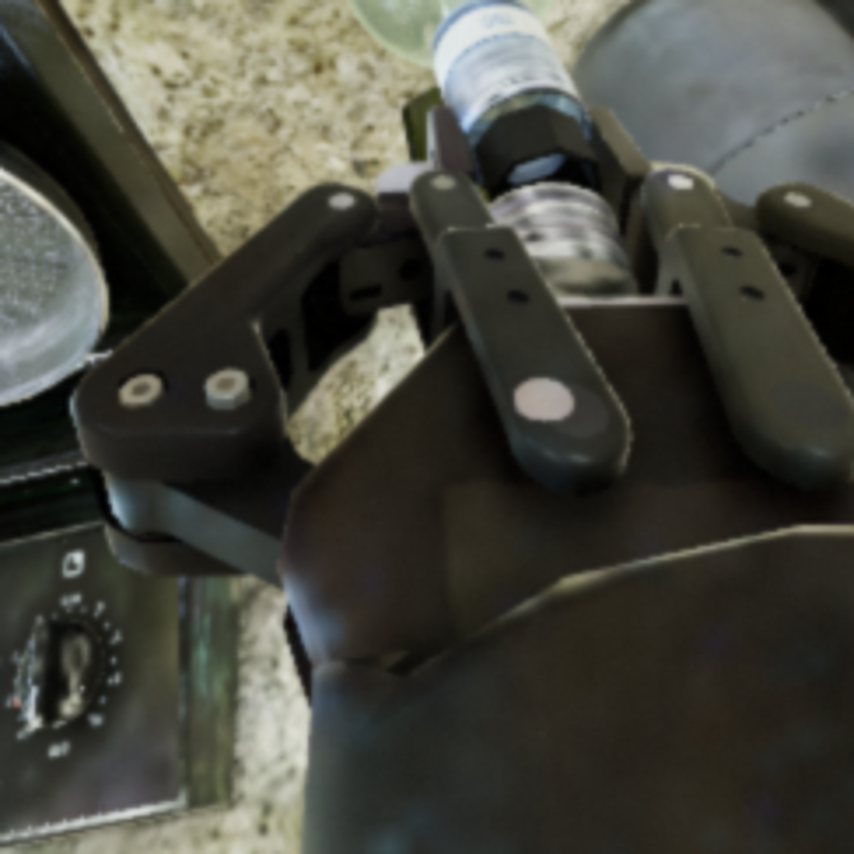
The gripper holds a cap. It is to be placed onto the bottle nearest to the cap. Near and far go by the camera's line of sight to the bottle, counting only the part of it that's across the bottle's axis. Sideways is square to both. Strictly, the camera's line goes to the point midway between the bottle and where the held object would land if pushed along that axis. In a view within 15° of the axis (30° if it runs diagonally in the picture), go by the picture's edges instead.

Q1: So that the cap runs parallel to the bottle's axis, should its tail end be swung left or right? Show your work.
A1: Leading end at x=541, y=235
10 mm back along its center line: x=549, y=274
If it were straight, that would be at x=555, y=273
The difference has a component of 5.5 px left
At about 5.31 px/mm, that's 5.5 / 5.31 = 1.0 mm
Its tail end leans asin(1.0 / 10) = 6° that way, so its leading end points right
So: right

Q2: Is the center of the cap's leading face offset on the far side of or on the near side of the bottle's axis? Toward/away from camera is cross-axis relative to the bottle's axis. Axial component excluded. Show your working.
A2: Leading end at x=541, y=235, bottle at x=546, y=193
Gap along the axis ≈ 6.5 mm
Pushed straight on, it lands at x=532, y=212
Its miss has a component of 13.2 px to the far side
Scale that way ≈ 3.31 px/mm
Offset = 13.2 / 3.31 = 4.0 mm
So: far side
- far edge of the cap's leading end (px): x=558, y=279
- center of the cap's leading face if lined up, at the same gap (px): x=555, y=216
